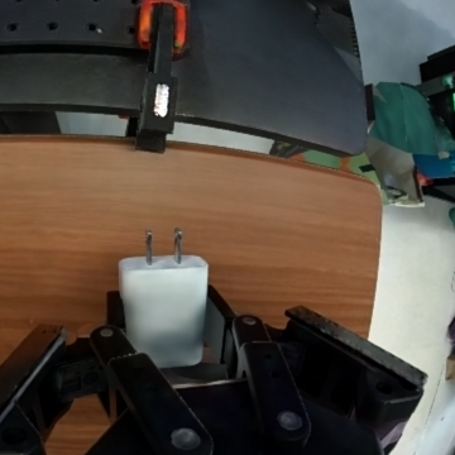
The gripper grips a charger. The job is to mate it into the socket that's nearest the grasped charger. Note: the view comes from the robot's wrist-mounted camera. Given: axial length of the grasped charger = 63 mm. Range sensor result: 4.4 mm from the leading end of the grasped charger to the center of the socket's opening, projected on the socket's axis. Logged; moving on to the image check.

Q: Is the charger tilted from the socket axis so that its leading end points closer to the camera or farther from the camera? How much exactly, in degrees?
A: farther, 13°

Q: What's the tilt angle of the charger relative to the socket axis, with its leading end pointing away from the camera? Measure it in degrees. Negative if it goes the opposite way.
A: 13

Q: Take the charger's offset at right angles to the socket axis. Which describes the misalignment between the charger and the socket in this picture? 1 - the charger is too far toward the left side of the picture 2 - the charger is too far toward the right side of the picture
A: 1

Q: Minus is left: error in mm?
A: -24.5 mm

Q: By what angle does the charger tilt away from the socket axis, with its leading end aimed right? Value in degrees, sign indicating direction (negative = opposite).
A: 6

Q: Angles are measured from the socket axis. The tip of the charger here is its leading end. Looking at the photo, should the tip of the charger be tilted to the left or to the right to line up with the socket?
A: To the left.
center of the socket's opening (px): (209, 370)
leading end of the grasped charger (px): (161, 356)
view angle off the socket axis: 71°
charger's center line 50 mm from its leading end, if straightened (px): (177, 253)
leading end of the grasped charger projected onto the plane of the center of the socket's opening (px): (160, 364)
